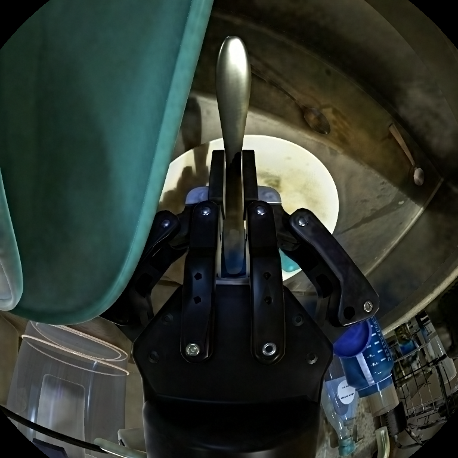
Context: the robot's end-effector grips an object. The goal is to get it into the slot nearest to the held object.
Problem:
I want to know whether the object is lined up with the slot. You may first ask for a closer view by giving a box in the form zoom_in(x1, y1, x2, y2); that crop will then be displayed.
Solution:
zoom_in(170, 220, 270, 320)
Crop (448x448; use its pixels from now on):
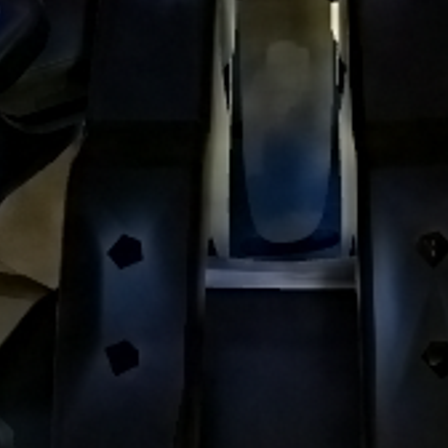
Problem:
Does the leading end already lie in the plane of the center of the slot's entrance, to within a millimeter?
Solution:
yes
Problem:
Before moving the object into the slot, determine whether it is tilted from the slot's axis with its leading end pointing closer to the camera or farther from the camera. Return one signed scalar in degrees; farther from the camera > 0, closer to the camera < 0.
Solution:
-5
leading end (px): (287, 241)
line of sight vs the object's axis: 40°
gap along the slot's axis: 0.6 mm
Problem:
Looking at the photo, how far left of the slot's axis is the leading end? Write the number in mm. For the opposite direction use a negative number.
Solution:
0.5
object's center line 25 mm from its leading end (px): (288, 156)
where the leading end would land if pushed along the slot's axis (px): (287, 243)
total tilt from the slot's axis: 5°
